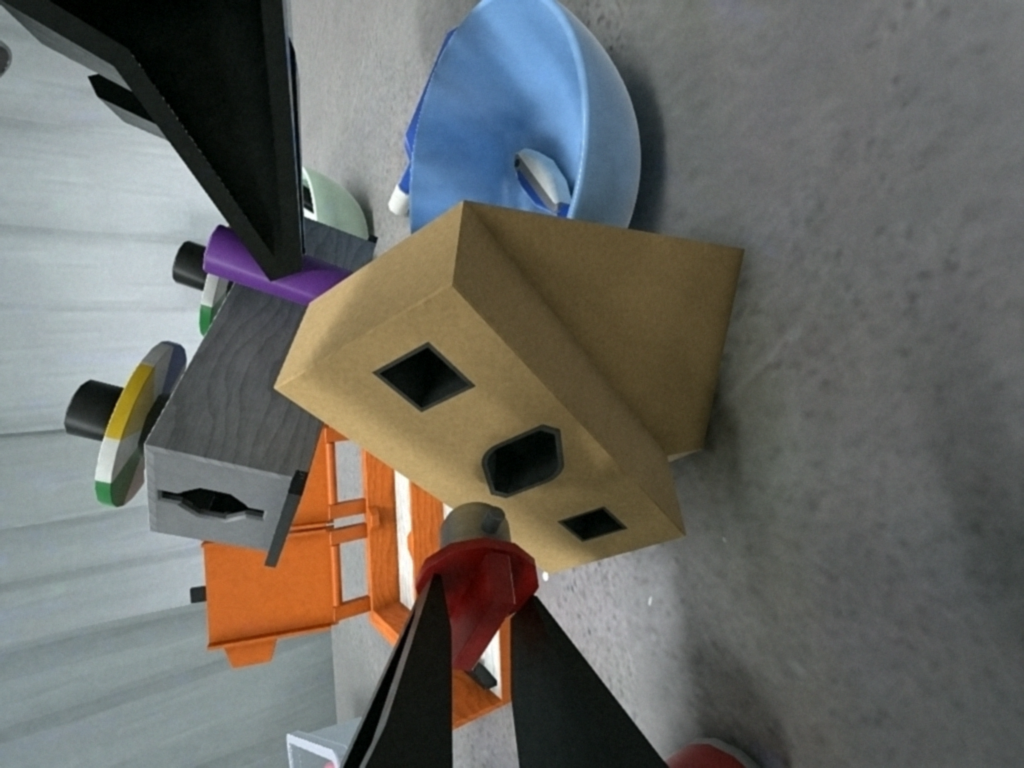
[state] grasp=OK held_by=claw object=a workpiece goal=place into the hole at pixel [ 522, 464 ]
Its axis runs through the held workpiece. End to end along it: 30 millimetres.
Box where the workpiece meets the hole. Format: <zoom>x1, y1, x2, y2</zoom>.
<zoom>330, 340, 700, 710</zoom>
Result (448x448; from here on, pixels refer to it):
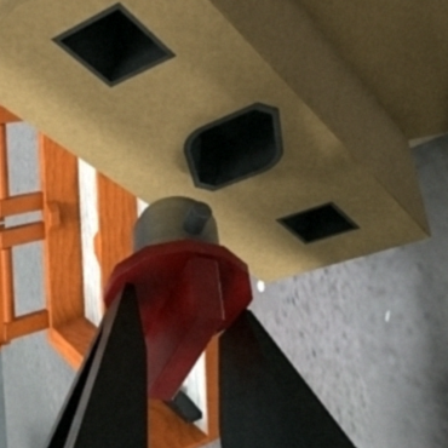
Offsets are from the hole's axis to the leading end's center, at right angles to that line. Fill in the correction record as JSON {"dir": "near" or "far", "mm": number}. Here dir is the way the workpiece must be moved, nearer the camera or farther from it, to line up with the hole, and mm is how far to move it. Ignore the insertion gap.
{"dir": "near", "mm": 7}
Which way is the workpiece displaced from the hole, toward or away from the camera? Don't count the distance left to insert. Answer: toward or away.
away
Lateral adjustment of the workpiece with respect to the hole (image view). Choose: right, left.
Right
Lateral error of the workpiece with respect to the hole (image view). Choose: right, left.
Left
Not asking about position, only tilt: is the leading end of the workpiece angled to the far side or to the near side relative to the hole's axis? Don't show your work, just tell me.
Far side
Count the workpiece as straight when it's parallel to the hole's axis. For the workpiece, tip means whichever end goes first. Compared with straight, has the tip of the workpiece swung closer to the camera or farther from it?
farther
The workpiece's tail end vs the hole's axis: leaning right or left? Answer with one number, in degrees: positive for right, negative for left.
6
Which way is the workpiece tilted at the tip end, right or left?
Left
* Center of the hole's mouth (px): [233, 150]
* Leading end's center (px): [174, 220]
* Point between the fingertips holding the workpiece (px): [182, 306]
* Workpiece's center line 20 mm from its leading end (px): [180, 306]
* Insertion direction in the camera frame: [0.00, -0.73, 0.69]
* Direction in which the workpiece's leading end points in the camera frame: [-0.11, -0.55, 0.83]
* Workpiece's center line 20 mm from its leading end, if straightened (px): [168, 319]
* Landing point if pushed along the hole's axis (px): [177, 167]
